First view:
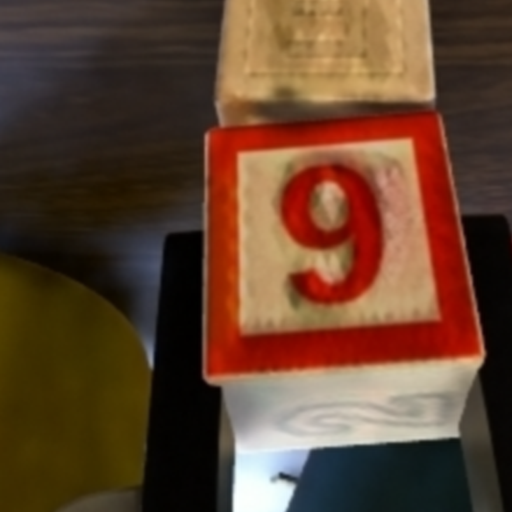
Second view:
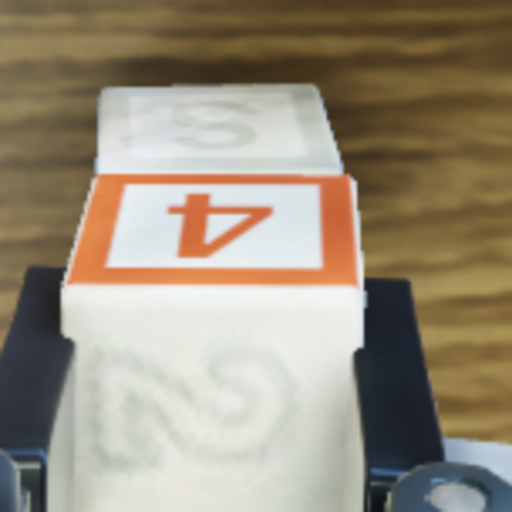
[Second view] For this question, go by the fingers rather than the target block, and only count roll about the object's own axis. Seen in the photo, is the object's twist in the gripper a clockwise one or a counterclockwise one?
It's a counterclockwise twist.
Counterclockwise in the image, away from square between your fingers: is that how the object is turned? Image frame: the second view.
Yes
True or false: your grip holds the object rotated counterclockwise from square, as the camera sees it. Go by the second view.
True
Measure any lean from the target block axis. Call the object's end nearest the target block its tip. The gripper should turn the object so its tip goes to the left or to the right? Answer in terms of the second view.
So the tip goes to the left.
